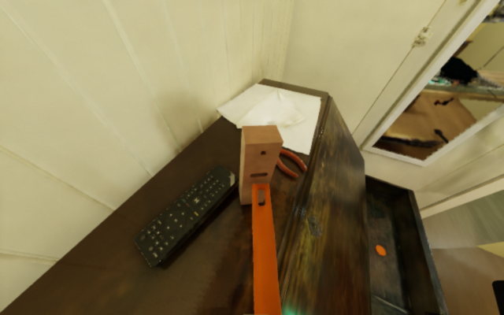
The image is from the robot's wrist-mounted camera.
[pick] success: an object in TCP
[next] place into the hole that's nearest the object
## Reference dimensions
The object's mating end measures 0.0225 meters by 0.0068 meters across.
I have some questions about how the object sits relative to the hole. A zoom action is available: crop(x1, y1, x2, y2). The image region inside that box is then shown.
crop(210, 150, 310, 250)
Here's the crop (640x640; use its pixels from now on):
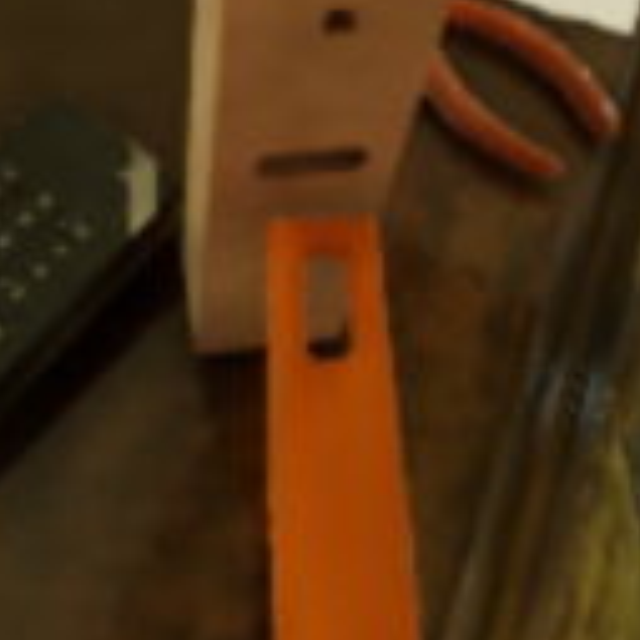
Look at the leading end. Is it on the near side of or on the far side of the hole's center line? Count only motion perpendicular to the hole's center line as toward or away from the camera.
Far side
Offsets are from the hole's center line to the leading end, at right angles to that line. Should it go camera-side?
Yes.
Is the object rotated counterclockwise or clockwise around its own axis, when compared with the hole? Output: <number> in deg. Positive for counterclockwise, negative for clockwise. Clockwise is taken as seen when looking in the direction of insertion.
6
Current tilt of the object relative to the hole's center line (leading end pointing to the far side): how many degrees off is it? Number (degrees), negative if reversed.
7
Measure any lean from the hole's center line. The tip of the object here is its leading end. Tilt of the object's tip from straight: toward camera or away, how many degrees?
Away, 7°
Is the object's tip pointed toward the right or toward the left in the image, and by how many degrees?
Toward the right, 7°
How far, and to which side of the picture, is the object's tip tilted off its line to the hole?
7° to the right
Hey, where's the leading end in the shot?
(321, 222)
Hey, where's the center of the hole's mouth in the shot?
(310, 162)
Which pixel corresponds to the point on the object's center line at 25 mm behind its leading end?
(328, 332)
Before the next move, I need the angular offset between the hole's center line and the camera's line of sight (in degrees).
57
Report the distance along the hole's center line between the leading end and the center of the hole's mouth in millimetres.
8.6 mm
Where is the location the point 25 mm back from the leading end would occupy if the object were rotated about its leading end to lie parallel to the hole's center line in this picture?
(348, 337)
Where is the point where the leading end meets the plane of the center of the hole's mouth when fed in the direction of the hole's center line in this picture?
(312, 186)
